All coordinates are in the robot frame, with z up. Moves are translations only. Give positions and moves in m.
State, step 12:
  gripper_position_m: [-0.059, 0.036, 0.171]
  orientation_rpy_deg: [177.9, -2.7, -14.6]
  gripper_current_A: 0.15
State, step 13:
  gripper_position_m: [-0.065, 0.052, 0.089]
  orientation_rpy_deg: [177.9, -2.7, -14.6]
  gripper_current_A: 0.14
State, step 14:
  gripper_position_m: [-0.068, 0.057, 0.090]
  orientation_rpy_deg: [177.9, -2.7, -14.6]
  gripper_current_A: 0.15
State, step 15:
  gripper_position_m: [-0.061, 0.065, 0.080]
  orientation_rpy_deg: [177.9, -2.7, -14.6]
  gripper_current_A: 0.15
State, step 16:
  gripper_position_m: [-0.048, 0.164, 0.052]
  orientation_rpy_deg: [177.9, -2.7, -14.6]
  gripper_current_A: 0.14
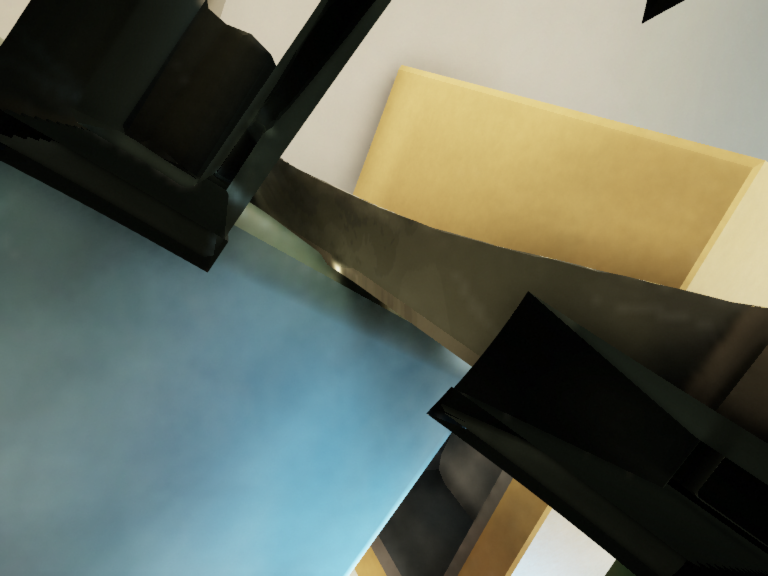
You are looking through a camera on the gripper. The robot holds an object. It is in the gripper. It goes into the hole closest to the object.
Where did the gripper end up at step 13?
[-0.065, 0.052, 0.089]
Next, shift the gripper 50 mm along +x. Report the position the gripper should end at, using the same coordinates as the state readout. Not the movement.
[0.002, 0.164, 0.052]
